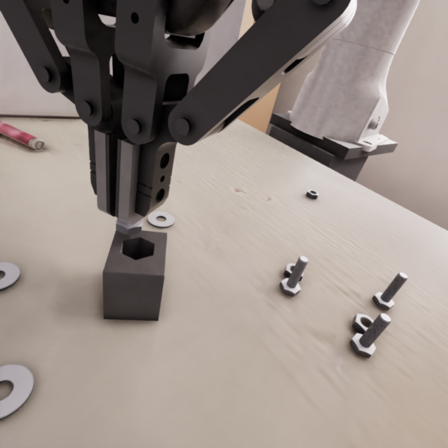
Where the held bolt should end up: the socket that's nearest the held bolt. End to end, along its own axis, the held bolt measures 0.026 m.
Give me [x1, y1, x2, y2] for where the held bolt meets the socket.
[70, 200, 170, 300]
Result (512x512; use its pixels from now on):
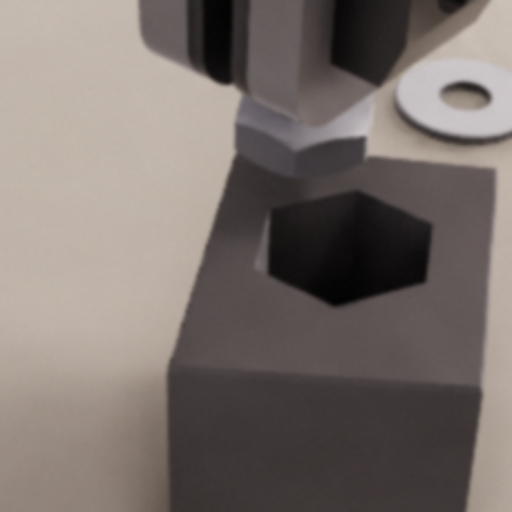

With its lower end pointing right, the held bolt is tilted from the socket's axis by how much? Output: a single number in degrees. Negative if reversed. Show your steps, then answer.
Lower end at [305, 138]
10 mm back along its center line: [308, 51]
If it were straight, that would be at [309, 50]
The difference has a component of 0.4 px left
At about 11.58 px/mm, that's 0.4 / 11.58 = 0.0 mm
Its top leans asin(0.0 / 10) = 0° that way
So: 0

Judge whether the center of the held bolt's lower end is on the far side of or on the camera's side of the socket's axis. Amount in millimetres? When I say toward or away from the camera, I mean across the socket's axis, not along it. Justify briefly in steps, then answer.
Lower end at [305, 138], socket at [346, 245]
Gap along the axis ≈ 7.5 mm
Pushed straight in, it lands at [302, 200]
Its miss has a component of 43.4 px away from the camera
Scale that way ≈ 6.66 px/mm
Offset = 43.4 / 6.66 = 6.5 mm
So: 6.5 mm to the far side

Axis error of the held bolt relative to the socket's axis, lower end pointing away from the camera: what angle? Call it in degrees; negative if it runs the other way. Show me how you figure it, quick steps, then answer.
If it were straight, the held bolt would be seen about 53° from end-on
It's seen about 52° from end-on
Its top leans 53 - 52 = 1° towards the camera, so its lower end points away from the camera
So: 1
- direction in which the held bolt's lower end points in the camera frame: [-0.22, 0.80, 0.57]
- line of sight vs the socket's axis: 49 deg
